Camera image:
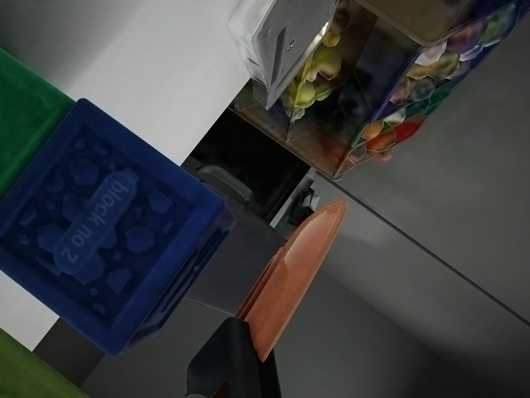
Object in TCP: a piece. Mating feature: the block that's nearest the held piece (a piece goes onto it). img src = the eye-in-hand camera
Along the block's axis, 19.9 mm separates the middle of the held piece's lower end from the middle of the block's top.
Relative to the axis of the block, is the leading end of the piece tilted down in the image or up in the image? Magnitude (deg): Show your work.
Leading end at [236, 315]
10 mm back along its center line: [263, 333]
If it were straight, that would be at [262, 335]
The difference has a component of 1.9 px up in the image
At about 3.26 px/mm, that's 1.9 / 3.26 = 0.6 mm
Its back end leans asin(0.6 / 10) = 3° that way, so its leading end points down in the image
Final answer: Down, 3 deg
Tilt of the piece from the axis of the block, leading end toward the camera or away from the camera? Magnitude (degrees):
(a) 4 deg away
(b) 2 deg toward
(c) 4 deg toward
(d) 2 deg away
b
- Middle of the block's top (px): [186, 279]
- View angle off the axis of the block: 83 deg
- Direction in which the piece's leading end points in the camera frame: [-0.84, -0.54, 0.04]
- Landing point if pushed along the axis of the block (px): [186, 278]
